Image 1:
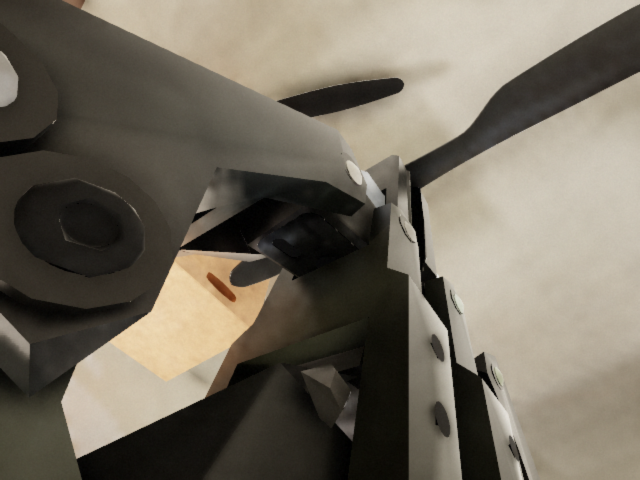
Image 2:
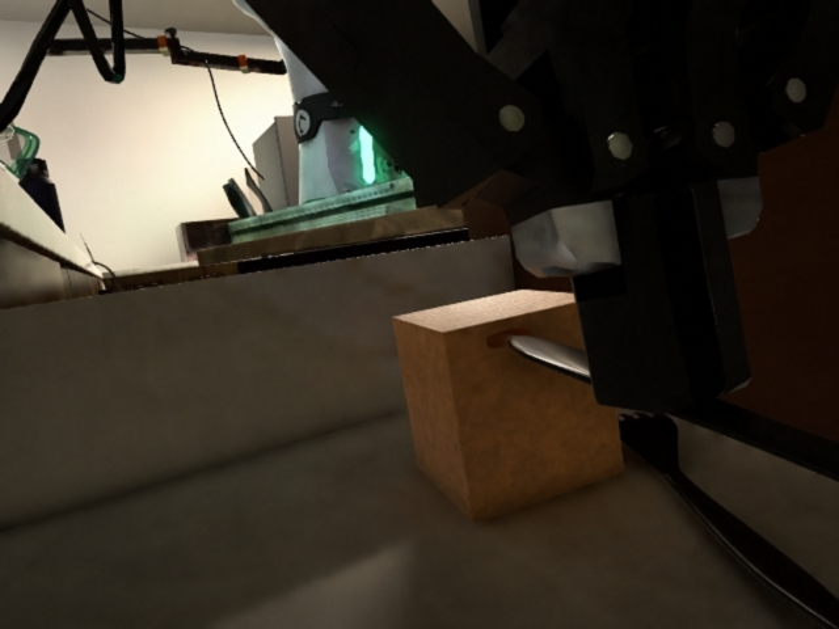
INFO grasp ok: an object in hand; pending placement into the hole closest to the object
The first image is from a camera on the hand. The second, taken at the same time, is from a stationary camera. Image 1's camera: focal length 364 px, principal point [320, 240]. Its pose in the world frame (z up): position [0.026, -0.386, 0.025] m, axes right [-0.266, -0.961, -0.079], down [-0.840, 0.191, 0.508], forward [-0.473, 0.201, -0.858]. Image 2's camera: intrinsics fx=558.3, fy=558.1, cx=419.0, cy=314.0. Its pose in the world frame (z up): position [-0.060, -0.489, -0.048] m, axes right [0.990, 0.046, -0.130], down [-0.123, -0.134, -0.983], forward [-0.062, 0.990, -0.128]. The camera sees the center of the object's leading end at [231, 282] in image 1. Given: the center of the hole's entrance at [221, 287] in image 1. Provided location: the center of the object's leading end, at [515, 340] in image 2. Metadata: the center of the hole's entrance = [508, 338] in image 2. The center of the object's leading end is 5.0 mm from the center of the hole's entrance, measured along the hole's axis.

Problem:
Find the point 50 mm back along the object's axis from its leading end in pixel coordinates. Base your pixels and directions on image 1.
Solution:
[345, 215]
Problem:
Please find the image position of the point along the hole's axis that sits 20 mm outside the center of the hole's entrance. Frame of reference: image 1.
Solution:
[260, 262]
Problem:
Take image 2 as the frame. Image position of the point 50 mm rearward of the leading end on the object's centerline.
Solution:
[621, 378]
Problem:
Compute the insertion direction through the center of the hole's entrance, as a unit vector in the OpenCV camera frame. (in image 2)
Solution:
[-0.32, -0.08, 0.94]
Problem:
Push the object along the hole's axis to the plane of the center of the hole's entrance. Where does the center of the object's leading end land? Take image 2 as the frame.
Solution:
[507, 338]
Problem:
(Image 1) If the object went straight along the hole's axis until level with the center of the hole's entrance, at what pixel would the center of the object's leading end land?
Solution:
[222, 288]
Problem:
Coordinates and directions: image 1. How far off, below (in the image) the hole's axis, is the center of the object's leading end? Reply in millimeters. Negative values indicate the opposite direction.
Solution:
0
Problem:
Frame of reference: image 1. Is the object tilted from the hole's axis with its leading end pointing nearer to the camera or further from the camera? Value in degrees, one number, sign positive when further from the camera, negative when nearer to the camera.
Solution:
-3
